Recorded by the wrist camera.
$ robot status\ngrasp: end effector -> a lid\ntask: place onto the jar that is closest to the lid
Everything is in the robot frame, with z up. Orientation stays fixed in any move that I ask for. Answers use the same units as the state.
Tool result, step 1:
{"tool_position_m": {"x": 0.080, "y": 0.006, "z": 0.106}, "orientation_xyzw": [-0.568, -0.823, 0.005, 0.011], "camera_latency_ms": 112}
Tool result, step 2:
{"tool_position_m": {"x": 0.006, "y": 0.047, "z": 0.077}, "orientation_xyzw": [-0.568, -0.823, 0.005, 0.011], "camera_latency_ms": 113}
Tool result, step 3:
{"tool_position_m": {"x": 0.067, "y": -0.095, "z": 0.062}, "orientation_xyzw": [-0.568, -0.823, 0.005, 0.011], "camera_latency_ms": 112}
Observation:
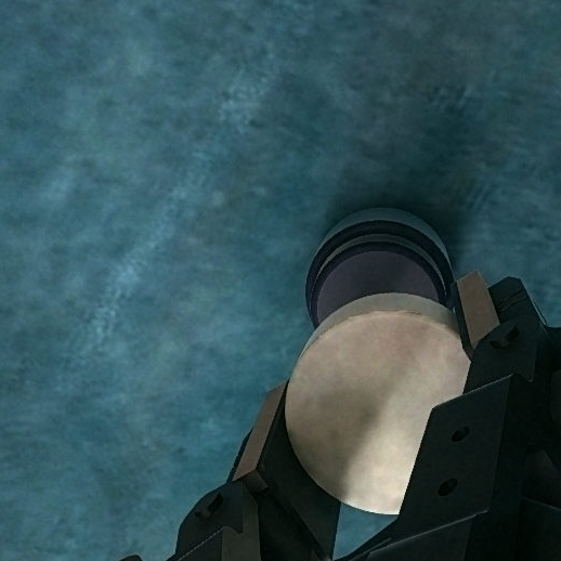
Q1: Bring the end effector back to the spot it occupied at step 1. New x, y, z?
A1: {"x": 0.080, "y": 0.006, "z": 0.106}

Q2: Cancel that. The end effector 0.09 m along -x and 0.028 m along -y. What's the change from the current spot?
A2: {"x": -0.090, "y": -0.028, "z": 0.000}
